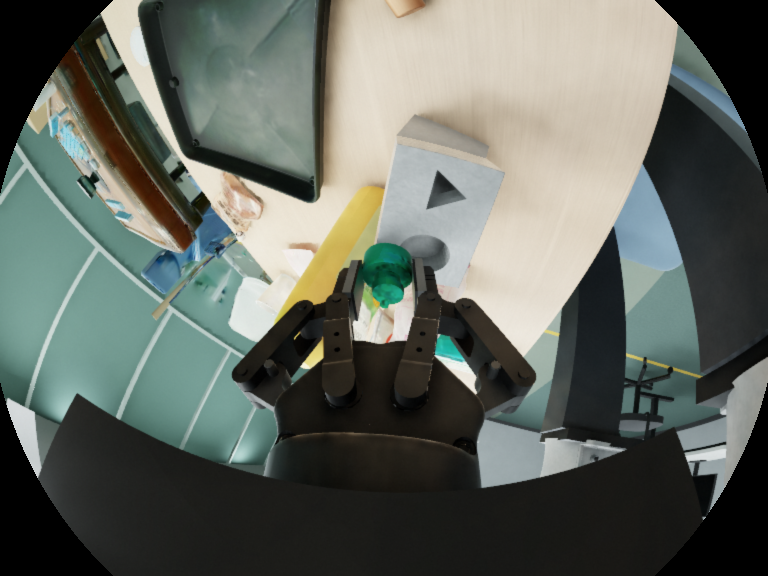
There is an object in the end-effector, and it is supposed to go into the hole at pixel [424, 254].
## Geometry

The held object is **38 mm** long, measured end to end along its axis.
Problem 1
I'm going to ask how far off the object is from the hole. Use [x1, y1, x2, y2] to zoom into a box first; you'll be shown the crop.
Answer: [290, 110, 500, 320]
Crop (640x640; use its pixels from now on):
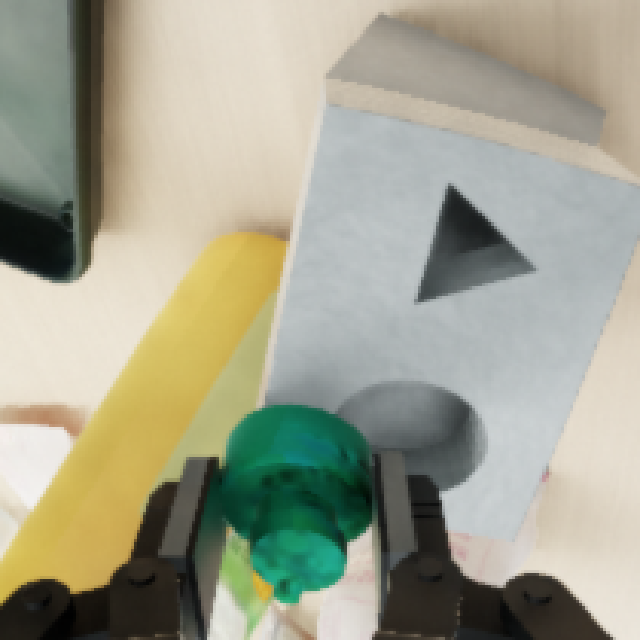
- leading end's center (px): (299, 456)
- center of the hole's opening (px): (409, 441)
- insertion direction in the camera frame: [0.03, -0.63, 0.78]
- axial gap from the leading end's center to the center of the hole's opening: 0.9 cm
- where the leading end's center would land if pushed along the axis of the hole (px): (299, 437)
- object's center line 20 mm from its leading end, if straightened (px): (297, 507)
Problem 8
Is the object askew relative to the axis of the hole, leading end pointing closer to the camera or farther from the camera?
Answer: closer
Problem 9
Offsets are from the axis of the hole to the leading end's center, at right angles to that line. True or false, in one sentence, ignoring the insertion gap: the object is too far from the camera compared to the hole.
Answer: False, it is not too far from the camera.
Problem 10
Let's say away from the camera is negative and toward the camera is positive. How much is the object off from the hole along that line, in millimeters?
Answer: +3 mm
